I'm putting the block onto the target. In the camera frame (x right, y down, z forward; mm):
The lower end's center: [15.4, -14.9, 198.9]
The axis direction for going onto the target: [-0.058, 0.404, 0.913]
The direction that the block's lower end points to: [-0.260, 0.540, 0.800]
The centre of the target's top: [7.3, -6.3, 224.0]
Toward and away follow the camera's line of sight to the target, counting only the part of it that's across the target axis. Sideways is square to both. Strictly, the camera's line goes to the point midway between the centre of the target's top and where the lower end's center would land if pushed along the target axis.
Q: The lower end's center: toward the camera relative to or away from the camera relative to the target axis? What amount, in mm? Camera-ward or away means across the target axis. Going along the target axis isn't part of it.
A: 1 mm toward
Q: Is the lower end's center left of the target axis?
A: No
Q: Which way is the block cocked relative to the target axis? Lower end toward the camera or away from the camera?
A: Toward
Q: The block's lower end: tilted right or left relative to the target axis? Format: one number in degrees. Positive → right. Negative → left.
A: -9.2
